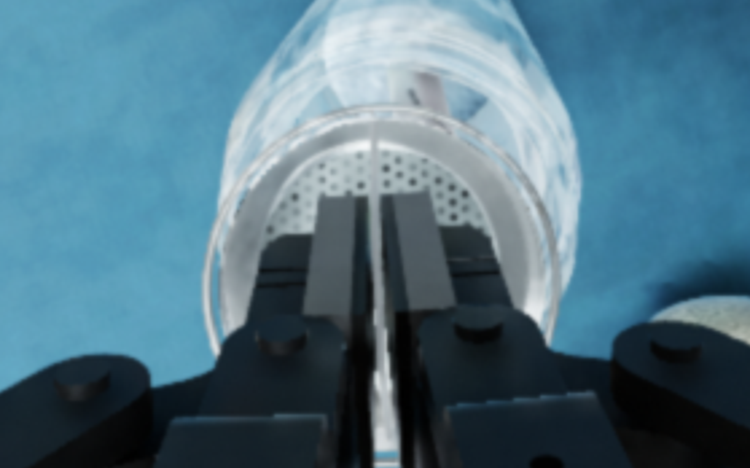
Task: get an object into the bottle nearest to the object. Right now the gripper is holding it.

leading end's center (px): (377, 267)
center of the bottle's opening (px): (397, 230)
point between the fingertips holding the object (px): (378, 283)
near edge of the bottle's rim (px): (415, 69)
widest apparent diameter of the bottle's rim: 328 px
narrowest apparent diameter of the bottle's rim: 313 px
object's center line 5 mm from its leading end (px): (380, 273)
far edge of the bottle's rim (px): (379, 386)
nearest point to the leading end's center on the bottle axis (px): (394, 257)
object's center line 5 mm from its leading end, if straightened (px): (376, 279)
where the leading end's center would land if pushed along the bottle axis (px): (381, 240)

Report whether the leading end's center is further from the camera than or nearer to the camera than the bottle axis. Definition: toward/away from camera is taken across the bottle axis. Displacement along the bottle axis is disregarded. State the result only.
further

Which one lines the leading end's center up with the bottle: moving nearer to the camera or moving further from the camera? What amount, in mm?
2 mm nearer

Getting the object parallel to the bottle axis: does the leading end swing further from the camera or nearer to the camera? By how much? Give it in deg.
11.3° nearer

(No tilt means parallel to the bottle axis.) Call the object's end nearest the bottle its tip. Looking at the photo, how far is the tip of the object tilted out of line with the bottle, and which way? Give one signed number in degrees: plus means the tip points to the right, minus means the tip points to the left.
-5.4°

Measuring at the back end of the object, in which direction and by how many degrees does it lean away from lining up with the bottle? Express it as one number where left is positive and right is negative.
-5.4°
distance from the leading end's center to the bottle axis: 3 mm
